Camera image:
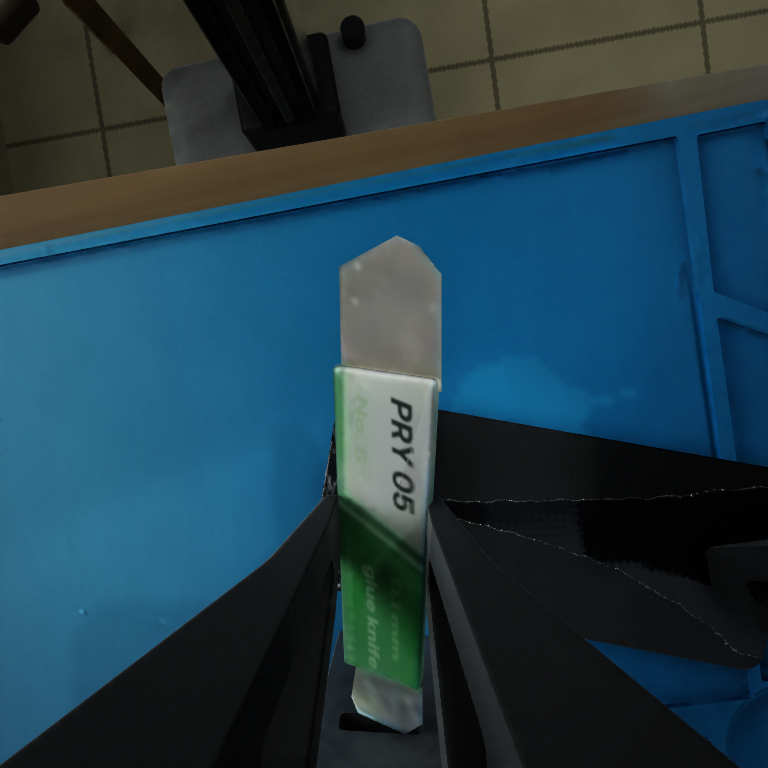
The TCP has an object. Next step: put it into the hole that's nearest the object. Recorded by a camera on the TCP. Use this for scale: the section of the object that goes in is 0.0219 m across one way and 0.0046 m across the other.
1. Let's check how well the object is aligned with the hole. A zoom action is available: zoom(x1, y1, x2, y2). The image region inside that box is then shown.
zoom(140, 318, 590, 768)
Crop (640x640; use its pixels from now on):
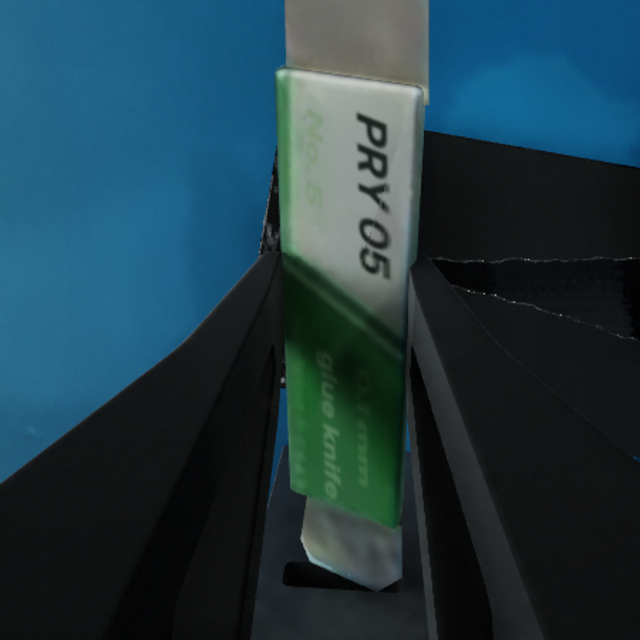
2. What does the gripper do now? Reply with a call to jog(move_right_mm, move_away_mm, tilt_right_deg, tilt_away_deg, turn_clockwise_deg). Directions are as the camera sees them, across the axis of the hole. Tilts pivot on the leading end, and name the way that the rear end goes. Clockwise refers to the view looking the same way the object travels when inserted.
jog(-0.4, 1.8, 0, 14, -16)
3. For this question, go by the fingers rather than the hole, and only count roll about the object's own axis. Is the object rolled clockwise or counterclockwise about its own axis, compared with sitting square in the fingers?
clockwise
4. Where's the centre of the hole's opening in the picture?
(344, 576)
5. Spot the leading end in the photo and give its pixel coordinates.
(346, 579)
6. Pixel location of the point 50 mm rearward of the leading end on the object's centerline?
(352, 360)
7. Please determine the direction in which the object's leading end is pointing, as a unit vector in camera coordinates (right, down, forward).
[-0.02, 0.96, 0.30]
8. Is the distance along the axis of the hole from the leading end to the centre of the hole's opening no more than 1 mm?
yes
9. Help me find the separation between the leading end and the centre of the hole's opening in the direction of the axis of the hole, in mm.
1.0 mm
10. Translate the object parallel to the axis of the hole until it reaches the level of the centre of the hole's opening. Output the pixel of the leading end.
(346, 584)
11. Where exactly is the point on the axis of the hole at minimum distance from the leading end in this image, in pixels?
(344, 572)
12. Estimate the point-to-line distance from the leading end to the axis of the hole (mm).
1.9 mm
